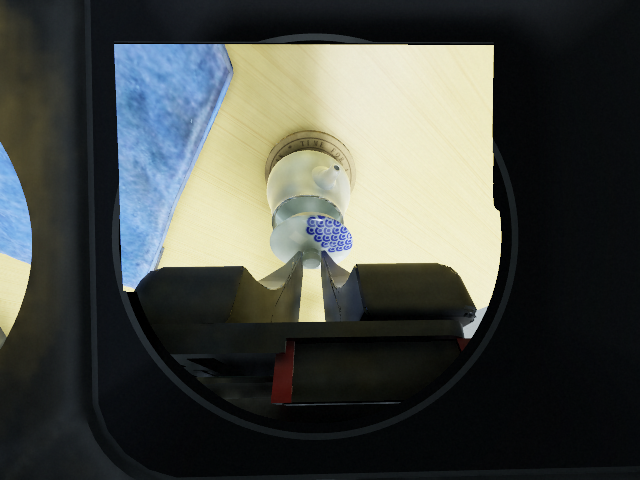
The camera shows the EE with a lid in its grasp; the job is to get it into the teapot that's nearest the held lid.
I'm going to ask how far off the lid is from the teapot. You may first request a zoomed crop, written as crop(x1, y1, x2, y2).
crop(230, 150, 370, 290)
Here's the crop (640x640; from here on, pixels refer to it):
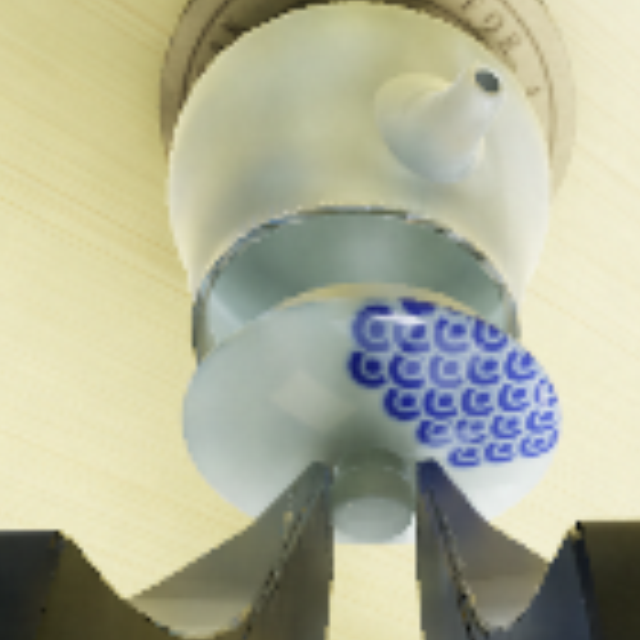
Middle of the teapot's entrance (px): (356, 347)
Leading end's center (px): (373, 389)
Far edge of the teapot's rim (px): (355, 453)
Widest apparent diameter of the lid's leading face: 294 px
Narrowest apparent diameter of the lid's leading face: 199 px
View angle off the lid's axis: 48 degrees
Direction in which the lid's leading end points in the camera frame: [-0.01, -0.75, 0.66]
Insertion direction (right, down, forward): [-0.02, -0.70, 0.72]
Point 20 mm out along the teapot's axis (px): (354, 421)
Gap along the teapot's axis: 0.0154 m
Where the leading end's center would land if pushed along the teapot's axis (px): (373, 333)
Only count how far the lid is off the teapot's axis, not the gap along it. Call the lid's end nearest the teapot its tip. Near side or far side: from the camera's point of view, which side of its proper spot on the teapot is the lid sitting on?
Near side
